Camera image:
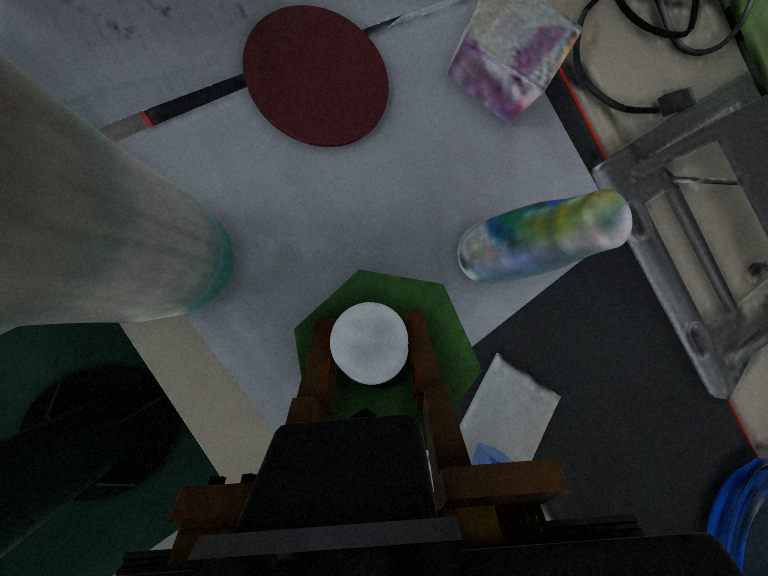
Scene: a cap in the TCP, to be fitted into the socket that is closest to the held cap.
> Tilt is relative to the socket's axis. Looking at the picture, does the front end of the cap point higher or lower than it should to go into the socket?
higher
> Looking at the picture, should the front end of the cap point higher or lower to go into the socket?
lower
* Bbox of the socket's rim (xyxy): [345, 312, 421, 388]
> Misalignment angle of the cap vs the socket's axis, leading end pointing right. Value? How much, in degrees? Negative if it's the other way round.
-1.1
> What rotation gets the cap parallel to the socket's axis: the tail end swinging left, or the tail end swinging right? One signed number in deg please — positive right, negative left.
-1.1
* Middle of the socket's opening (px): x=382, y=348
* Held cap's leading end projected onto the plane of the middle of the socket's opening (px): x=373, y=350
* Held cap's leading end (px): x=372, y=346
